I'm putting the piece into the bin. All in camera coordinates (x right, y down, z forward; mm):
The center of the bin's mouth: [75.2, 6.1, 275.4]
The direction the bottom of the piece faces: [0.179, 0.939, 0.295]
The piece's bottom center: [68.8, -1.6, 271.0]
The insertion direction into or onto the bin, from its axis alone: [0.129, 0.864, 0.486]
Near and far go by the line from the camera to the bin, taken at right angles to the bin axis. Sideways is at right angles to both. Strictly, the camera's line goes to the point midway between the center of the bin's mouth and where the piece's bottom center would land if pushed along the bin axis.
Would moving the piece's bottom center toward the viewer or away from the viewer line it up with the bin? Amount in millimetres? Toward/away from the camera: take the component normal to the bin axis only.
Away, 1 mm

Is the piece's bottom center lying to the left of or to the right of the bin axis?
Left

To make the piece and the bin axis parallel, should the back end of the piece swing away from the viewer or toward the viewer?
Toward

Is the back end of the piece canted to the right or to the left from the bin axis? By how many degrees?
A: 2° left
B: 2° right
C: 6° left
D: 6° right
C
